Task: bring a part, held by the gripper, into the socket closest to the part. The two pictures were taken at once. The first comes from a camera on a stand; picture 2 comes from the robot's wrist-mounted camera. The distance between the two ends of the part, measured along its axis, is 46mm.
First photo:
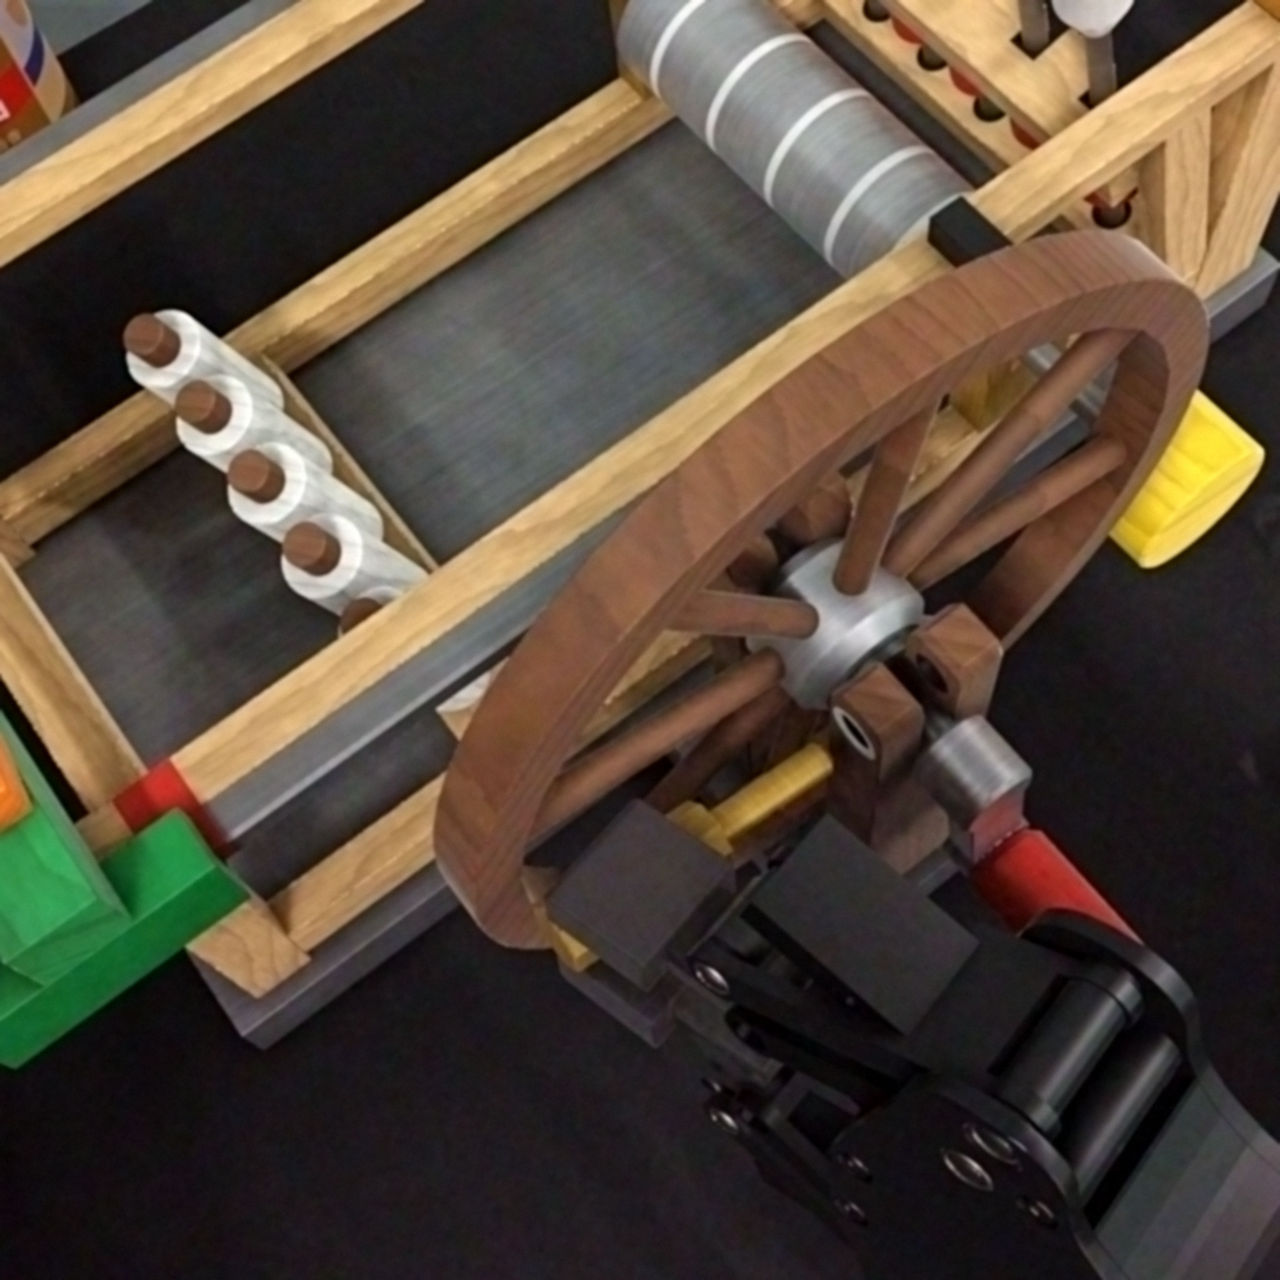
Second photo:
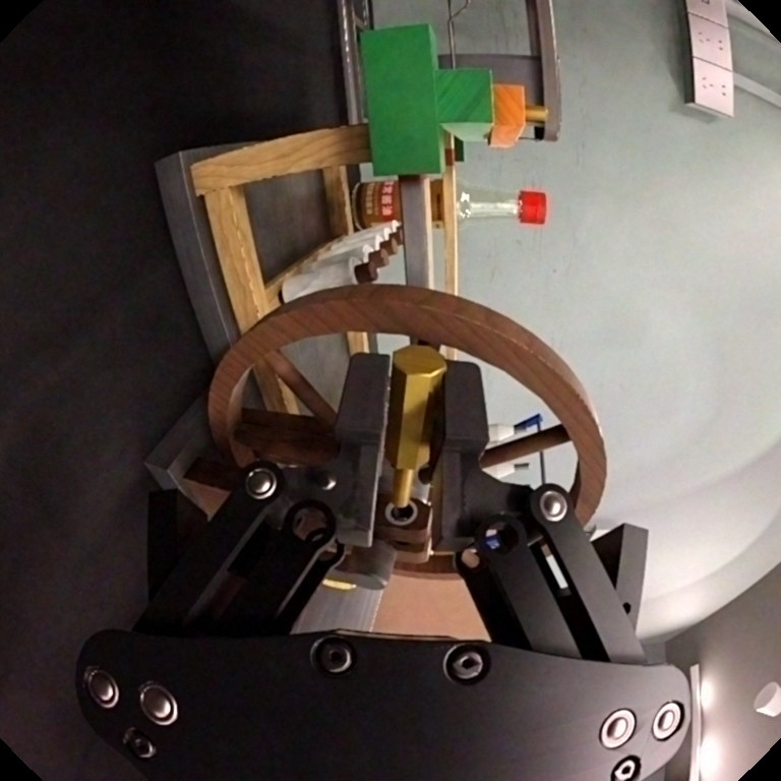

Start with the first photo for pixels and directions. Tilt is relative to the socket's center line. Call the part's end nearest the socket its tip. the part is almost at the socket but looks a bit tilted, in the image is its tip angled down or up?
its tip is angled down.
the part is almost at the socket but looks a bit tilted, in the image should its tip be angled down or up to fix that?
its tip should be angled up.
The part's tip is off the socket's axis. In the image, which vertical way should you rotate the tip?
Up
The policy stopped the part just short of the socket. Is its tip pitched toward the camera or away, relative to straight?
Its tip is pitched away from the camera.
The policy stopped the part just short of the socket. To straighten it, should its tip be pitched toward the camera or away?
Its tip should be pitched toward the camera.
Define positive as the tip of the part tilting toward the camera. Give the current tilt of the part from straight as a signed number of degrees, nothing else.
-9
